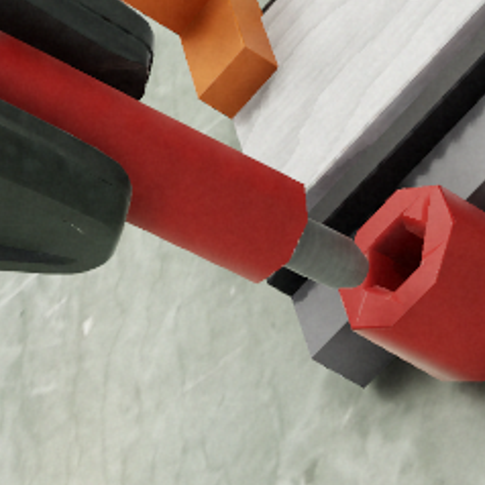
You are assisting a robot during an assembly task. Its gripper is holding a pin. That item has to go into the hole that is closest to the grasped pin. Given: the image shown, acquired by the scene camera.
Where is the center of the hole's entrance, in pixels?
(394, 256)
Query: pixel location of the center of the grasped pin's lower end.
(359, 273)
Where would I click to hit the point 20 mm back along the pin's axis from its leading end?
(223, 206)
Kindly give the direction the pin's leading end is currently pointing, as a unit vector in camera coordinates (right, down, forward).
[0.79, 0.41, 0.45]
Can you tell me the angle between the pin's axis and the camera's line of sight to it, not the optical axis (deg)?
55
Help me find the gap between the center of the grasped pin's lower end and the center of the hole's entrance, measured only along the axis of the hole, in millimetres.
5.3
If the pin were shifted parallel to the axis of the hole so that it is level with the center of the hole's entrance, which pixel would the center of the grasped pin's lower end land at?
(393, 293)
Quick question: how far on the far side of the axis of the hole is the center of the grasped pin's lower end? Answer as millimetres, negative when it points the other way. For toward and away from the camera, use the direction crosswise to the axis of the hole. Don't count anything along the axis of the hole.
-3.7
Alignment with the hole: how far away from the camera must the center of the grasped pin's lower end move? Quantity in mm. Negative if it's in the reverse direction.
3.7
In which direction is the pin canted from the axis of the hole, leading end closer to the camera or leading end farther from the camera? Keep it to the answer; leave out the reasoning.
Farther
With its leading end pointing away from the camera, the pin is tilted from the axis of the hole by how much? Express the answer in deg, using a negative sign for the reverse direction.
3
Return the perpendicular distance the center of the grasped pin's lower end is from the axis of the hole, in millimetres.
5.2
